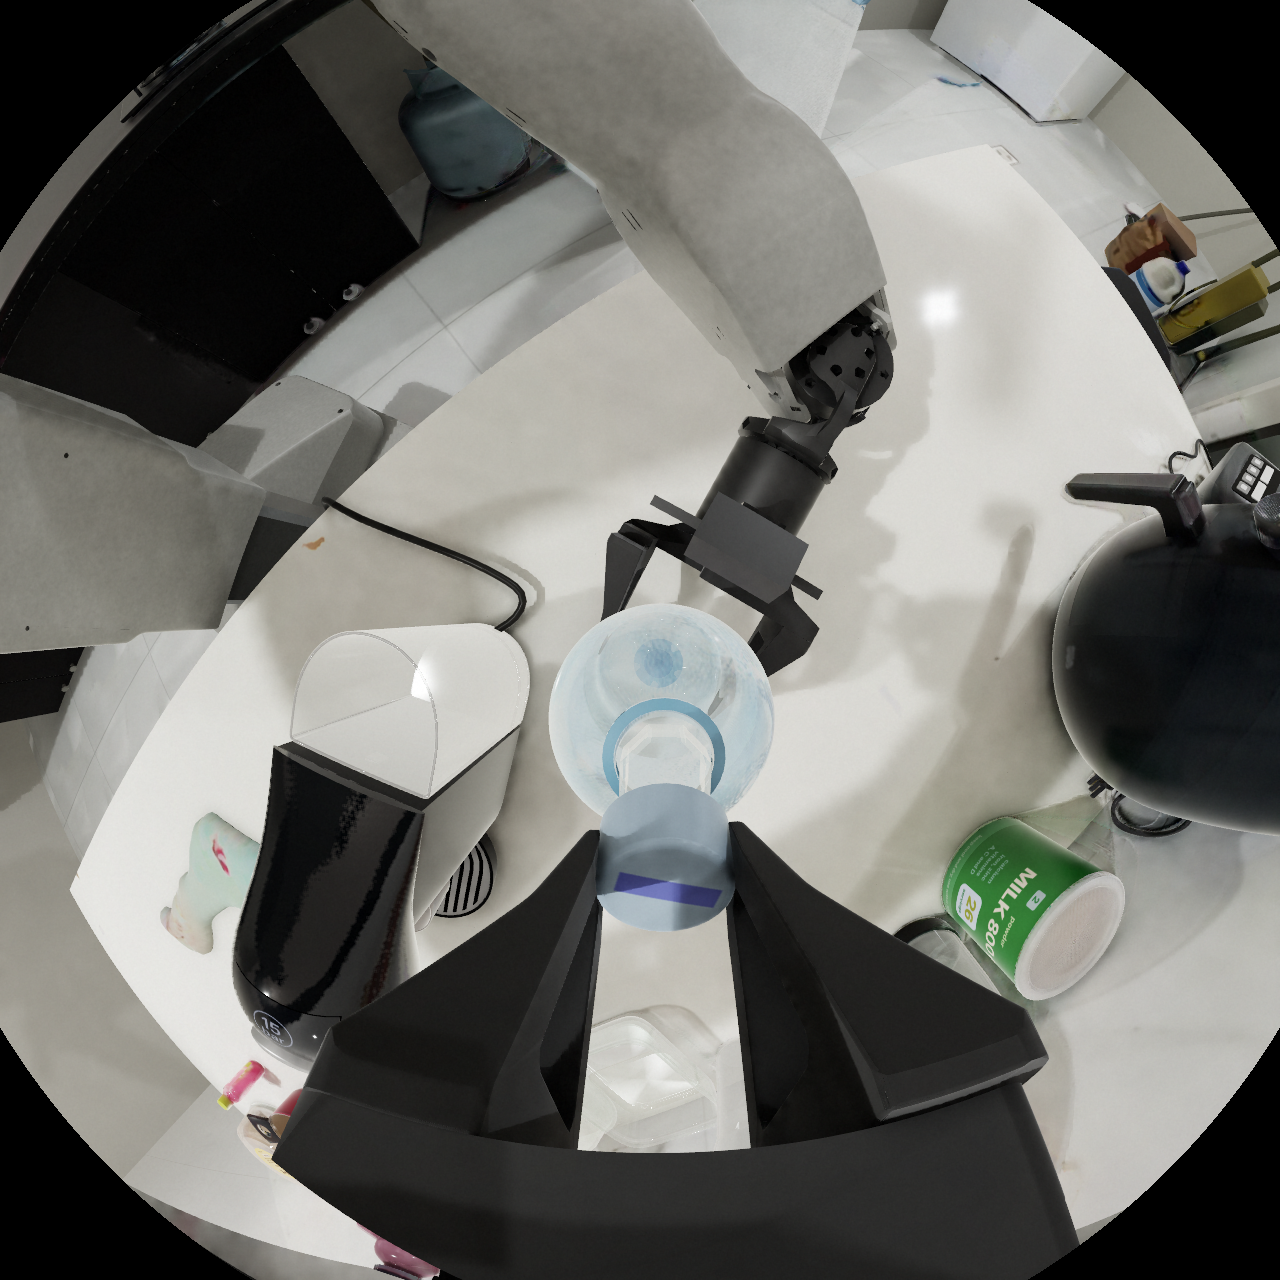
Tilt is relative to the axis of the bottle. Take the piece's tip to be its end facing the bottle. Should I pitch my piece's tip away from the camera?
Yes.
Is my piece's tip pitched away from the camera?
No.
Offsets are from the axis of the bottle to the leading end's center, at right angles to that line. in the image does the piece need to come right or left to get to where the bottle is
right
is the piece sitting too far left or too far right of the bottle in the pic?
too far left
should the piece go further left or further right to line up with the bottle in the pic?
further right
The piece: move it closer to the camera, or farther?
Closer
